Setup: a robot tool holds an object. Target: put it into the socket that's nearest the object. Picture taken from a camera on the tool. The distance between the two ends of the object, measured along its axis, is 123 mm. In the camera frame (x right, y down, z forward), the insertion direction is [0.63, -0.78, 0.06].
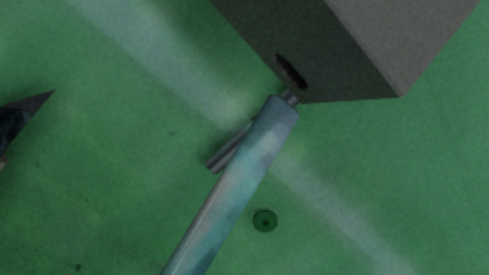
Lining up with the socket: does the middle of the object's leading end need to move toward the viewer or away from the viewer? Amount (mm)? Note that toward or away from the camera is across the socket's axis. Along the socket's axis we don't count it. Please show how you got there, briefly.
Leading end at (285, 104), socket at (289, 71)
Gap along the axis ≈ 6.2 mm
Pushed straight in, it lands at (302, 83)
Its miss has a component of 0.3 px away from the viewer
Scale that way ≈ 1.69 px/mm
Offset = 0.3 / 1.69 = 0.2 mm
=> toward, 0.2 mm
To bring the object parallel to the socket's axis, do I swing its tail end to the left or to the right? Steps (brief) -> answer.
Leading end at (285, 104)
30 mm back along its center line: (218, 214)
If it were straight, that would be at (203, 204)
The difference has a component of 17.8 px to the right
At about 4.4 px/mm, that's 17.8 / 4.4 = 4.0 mm
Its tail end leans asin(4.0 / 30) = 8° that way, so its leading end points to the left
=> left
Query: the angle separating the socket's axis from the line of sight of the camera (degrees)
68 degrees
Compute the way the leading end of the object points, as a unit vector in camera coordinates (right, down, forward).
[0.52, -0.85, 0.04]
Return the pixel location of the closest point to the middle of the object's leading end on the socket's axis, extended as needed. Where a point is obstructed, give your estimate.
(272, 92)
